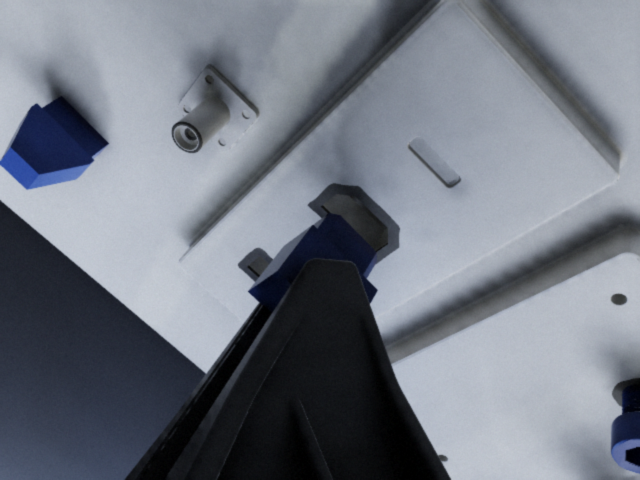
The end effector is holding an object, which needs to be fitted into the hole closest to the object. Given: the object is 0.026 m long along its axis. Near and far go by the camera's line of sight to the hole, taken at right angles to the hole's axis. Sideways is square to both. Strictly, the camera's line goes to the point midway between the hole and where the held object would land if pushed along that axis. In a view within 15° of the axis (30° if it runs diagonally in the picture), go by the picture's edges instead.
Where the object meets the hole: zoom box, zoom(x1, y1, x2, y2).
zoom(280, 140, 440, 300)
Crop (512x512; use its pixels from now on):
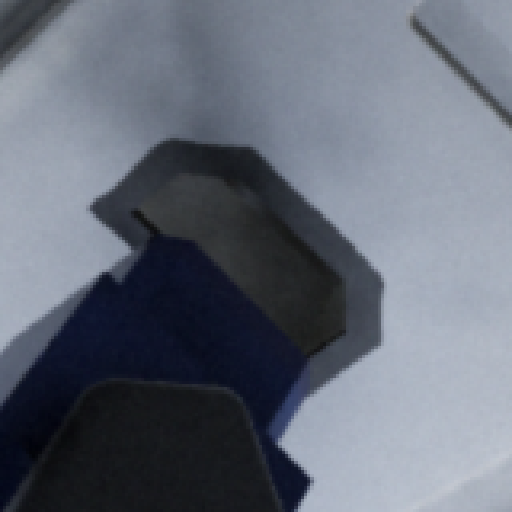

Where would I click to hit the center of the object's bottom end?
(218, 322)

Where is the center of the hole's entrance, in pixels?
(249, 262)

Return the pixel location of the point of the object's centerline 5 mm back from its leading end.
(191, 363)

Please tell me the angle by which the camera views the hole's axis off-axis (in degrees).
40 degrees

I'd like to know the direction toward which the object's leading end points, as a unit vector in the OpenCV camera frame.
[0.43, -0.59, 0.68]

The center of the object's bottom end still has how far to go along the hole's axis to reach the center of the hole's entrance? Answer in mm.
10 mm

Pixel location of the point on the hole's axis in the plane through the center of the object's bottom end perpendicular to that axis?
(209, 334)

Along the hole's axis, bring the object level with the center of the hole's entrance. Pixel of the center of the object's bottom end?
(259, 250)

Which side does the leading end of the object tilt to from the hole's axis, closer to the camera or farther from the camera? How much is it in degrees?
closer, 4 degrees

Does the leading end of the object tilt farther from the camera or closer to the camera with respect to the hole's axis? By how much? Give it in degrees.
closer, 4 degrees

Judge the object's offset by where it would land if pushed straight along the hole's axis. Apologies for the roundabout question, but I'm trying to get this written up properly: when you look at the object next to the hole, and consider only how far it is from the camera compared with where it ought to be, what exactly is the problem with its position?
It's too close to the camera

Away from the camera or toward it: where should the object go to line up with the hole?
Away from it

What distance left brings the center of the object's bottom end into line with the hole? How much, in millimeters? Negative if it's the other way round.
0

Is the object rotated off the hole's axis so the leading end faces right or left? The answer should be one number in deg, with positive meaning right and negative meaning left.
4

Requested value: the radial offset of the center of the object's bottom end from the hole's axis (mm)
2 mm
